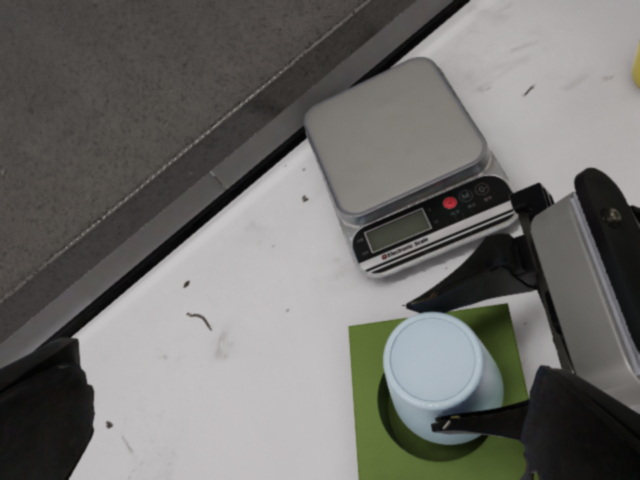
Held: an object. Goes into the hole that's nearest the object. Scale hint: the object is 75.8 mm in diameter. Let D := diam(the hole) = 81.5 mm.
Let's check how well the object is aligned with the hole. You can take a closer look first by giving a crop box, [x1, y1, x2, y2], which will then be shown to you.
[310, 220, 570, 480]
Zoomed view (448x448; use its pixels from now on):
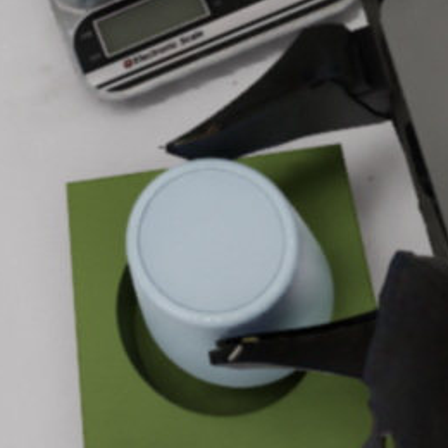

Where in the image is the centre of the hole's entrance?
x=216, y=307

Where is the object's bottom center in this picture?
x=233, y=287

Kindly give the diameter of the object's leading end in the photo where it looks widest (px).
197

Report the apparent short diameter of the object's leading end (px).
187

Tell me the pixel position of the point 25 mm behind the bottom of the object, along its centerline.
x=227, y=274

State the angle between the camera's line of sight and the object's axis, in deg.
12

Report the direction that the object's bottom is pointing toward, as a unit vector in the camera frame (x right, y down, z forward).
[0.30, 0.44, 0.85]

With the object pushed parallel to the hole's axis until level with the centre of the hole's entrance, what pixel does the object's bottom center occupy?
x=233, y=288

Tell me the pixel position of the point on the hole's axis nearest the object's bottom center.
x=215, y=307

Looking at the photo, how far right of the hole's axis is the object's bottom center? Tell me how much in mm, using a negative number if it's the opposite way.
7.7

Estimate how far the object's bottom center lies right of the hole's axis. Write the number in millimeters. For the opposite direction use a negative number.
7.7

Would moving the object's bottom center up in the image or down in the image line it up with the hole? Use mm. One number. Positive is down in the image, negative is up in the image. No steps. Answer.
7.2

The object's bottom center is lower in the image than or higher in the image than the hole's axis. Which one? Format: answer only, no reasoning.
higher

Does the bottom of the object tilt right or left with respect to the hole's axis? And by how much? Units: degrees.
1 degree left

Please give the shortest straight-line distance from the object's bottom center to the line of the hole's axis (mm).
10.5
